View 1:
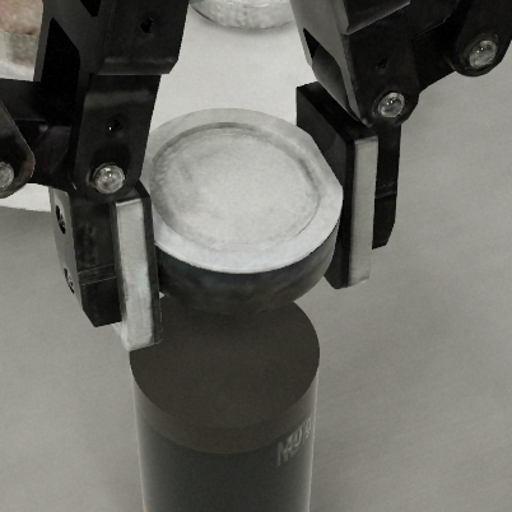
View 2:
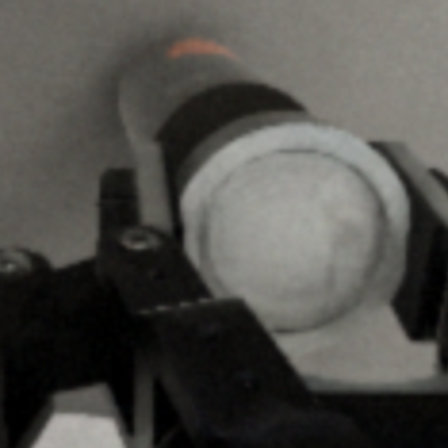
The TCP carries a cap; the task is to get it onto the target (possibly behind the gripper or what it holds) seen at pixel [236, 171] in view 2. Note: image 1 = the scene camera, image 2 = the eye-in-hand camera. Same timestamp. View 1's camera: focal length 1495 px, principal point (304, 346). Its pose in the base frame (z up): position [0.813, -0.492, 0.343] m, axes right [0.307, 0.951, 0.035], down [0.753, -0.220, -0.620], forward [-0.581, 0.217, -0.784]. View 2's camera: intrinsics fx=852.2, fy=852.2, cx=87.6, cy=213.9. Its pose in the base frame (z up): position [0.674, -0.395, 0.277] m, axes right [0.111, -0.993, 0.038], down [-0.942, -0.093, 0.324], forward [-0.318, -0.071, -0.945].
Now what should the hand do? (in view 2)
Swing the cap's tail end 3 deg right and 3 deg down in the image, pivoting on its leading end. Shift the cap 0.6 mm right and 1.5 mm down in the image. Then push it straight on.
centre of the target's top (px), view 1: (225, 350)
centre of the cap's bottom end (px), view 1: (229, 231)
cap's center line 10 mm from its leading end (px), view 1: (233, 195)
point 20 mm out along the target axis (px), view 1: (224, 288)
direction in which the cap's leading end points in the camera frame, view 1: [-0.11, 0.60, 0.79]
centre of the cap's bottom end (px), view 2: (276, 222)
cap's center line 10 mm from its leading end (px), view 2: (287, 239)
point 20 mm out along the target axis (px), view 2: (256, 199)
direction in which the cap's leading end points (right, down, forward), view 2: [0.02, -0.27, 0.96]
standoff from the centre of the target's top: 38.1 mm
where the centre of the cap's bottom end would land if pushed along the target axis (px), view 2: (234, 165)
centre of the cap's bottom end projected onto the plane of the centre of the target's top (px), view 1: (230, 354)
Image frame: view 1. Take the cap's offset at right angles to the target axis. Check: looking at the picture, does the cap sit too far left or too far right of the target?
Too far right
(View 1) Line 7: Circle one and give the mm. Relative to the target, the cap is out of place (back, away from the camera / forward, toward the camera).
Forward, toward the camera, 1.1 mm
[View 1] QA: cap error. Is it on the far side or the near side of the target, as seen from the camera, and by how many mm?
Near side, 1.1 mm
